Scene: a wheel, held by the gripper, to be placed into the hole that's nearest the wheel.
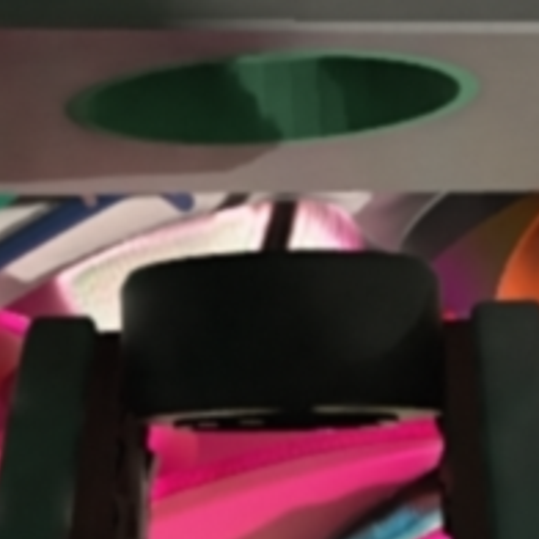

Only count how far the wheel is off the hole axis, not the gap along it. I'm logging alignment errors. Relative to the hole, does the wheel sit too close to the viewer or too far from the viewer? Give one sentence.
It sits too far from the viewer.
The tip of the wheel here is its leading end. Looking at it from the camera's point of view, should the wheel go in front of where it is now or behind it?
front
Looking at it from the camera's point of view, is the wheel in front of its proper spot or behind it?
behind
